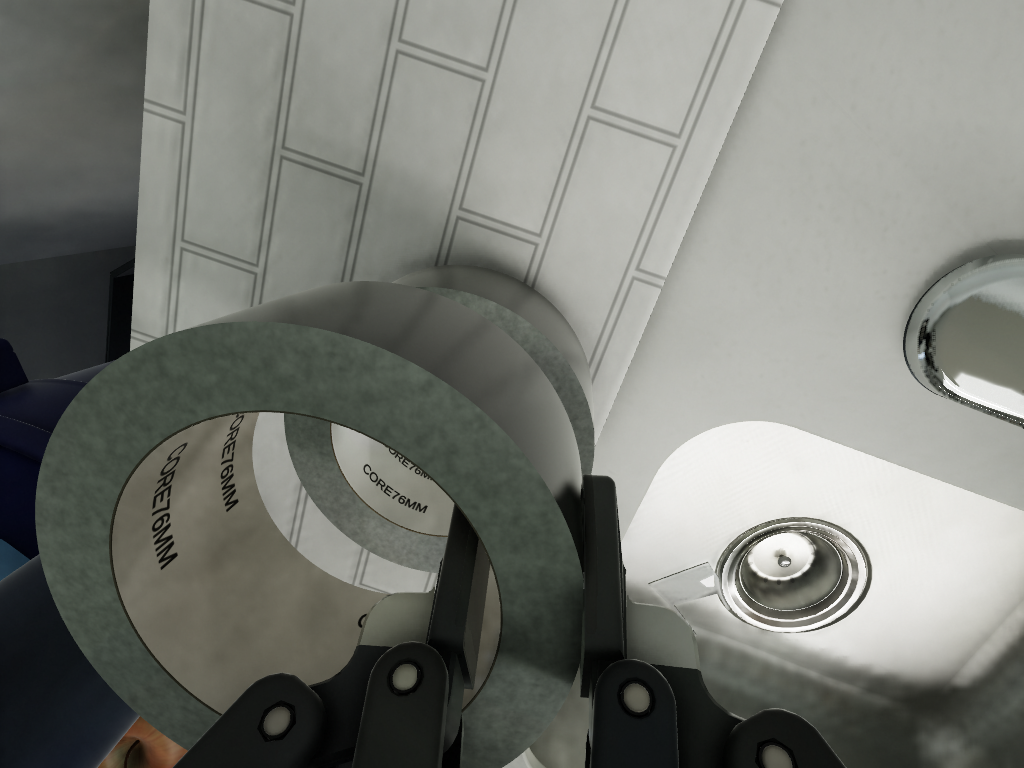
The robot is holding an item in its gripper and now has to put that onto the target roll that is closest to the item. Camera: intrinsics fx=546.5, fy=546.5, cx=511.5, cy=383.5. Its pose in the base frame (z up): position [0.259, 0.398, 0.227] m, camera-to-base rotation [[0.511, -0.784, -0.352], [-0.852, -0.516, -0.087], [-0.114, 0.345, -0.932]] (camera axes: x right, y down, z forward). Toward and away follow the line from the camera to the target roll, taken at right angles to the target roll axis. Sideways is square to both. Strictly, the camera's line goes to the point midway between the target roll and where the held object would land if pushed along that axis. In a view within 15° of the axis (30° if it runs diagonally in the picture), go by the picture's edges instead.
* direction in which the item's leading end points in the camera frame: [0.11, -0.31, 0.94]
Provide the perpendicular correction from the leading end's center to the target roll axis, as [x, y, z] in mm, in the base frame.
[-8.3, -7.7, 0.0]
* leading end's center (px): (386, 478)
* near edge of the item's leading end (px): (482, 313)
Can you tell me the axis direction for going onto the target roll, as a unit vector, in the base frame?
[0.00, 0.00, -1.00]
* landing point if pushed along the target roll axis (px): (427, 416)
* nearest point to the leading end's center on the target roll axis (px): (397, 513)
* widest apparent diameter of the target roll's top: 317 px
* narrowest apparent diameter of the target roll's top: 278 px
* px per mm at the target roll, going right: 2.8
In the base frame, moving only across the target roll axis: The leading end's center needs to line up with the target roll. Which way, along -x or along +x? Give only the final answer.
-x
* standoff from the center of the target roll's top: 43.7 mm
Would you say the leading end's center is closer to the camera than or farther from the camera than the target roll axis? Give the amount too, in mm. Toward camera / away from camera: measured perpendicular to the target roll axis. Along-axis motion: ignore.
closer, 8.4 mm
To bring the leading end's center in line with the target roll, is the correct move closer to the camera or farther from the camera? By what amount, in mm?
farther, 8.4 mm
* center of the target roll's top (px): (435, 444)
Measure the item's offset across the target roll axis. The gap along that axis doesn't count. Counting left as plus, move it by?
-7.6 mm
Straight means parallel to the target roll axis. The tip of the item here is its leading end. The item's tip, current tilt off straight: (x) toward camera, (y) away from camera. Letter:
y
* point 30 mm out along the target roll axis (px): (411, 488)
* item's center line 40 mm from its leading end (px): (323, 570)
